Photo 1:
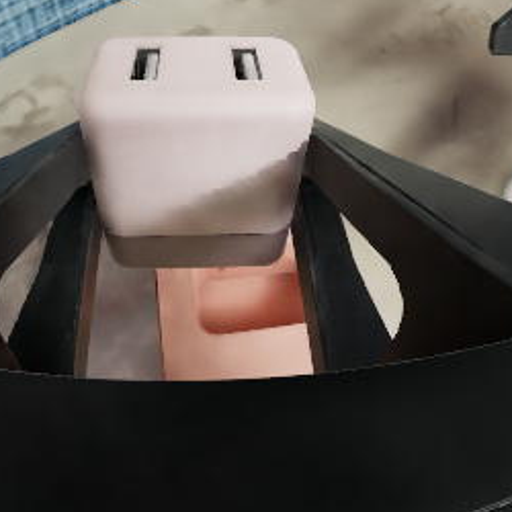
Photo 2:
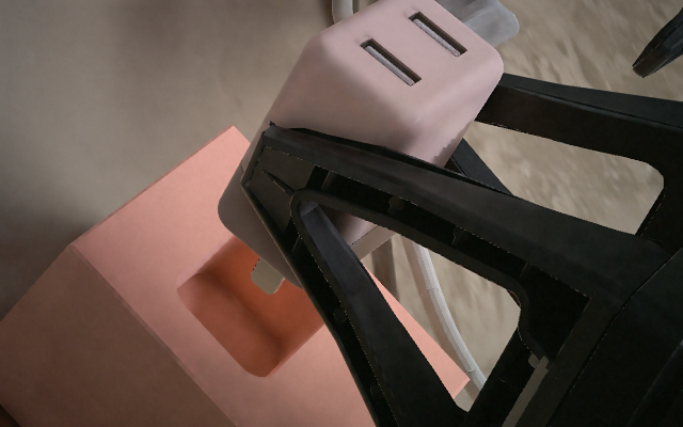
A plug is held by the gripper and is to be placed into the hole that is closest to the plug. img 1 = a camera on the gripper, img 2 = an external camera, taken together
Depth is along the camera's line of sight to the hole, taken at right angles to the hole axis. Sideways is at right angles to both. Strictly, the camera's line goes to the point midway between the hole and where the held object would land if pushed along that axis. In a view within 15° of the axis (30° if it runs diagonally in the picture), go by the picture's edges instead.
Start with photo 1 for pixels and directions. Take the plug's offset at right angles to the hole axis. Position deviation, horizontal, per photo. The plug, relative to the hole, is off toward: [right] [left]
Left

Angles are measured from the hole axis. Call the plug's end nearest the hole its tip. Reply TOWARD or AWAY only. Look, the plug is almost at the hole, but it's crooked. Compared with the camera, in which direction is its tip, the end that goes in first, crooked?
TOWARD

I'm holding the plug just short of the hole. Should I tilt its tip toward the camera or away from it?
Away from the camera.

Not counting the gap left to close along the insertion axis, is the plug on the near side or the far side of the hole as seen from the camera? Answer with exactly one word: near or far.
near

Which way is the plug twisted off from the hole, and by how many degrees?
Clockwise, 4°

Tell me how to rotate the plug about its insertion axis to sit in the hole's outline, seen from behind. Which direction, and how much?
Counterclockwise, 4 degrees
